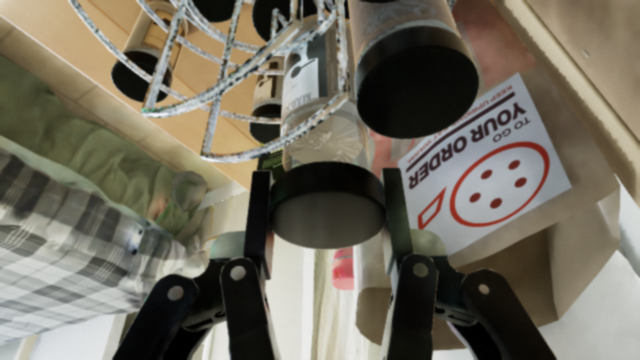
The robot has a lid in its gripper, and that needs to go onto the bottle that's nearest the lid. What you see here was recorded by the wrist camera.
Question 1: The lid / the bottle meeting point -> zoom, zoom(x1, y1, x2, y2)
zoom(210, 10, 450, 250)
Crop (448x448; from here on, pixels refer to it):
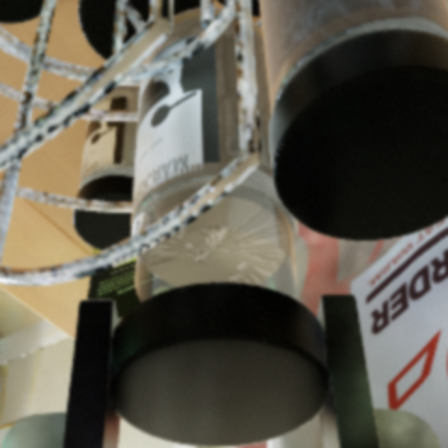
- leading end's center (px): (218, 348)
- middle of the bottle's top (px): (215, 249)
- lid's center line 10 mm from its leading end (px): (219, 389)
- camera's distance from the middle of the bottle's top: 18.3 cm
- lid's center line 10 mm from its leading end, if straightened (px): (219, 389)
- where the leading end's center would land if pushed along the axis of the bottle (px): (214, 222)
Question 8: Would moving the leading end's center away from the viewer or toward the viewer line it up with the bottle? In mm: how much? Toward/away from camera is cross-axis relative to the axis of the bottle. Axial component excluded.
away, 9.7 mm
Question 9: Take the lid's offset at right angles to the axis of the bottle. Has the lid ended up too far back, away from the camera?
No
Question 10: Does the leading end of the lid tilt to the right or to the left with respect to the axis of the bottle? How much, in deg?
0°
